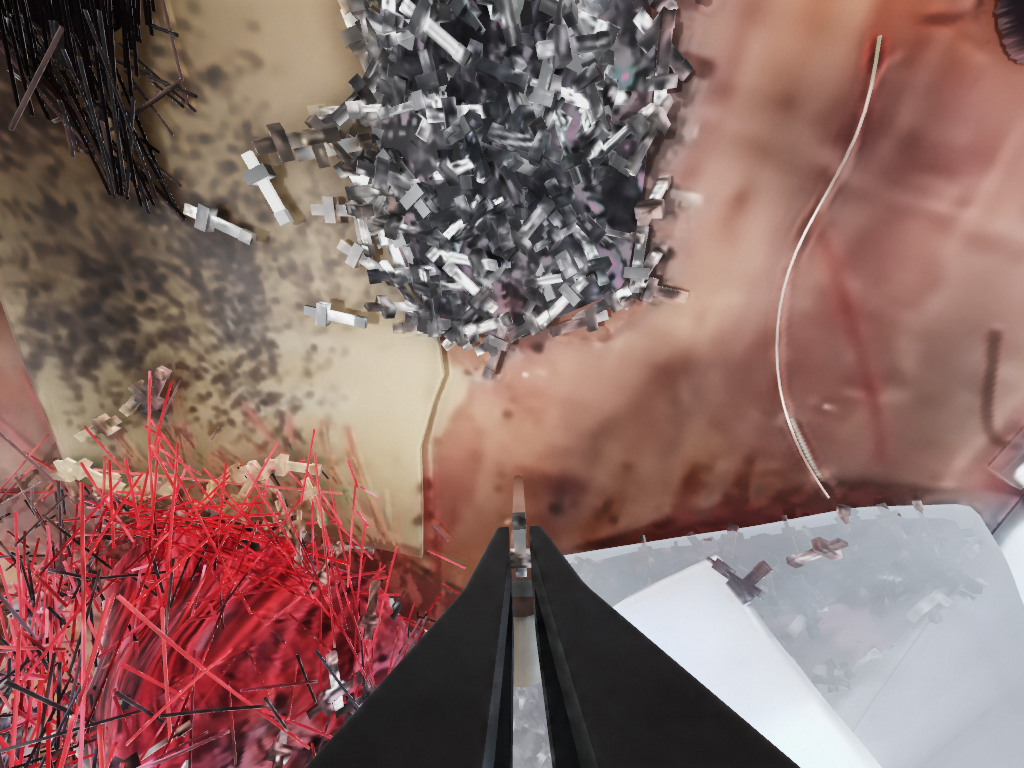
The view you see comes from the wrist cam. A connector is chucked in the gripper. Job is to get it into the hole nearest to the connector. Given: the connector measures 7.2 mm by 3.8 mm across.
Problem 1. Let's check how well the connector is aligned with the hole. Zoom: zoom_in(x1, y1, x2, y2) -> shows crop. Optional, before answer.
zoom_in(450, 500, 580, 630)
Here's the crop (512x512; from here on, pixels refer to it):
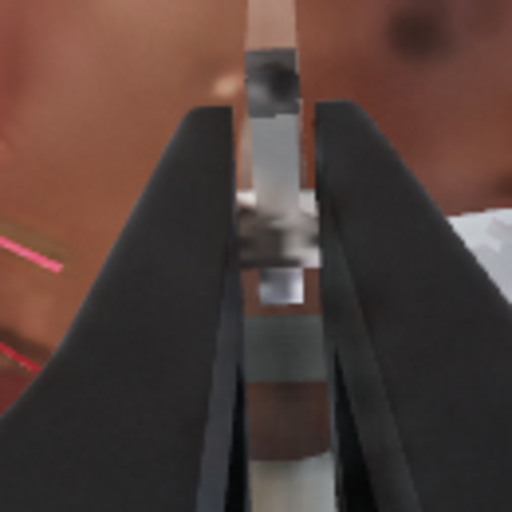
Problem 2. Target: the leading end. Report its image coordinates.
(281, 296)
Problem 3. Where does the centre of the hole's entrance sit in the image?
(276, 347)
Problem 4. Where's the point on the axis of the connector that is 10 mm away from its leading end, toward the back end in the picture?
(276, 181)
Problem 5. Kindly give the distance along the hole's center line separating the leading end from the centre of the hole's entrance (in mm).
2
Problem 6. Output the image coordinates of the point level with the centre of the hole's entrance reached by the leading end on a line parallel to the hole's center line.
(281, 320)
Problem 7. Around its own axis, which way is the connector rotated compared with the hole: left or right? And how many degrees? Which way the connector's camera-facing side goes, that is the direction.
1° right
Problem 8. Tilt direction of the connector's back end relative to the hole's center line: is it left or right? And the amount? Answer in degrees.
0°
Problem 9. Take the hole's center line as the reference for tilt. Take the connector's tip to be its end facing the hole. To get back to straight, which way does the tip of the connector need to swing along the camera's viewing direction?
Away from the camera
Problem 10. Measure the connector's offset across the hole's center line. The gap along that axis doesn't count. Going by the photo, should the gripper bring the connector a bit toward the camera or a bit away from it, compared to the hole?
A bit toward the camera, 2 mm.
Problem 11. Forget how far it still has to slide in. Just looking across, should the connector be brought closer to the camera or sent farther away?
closer
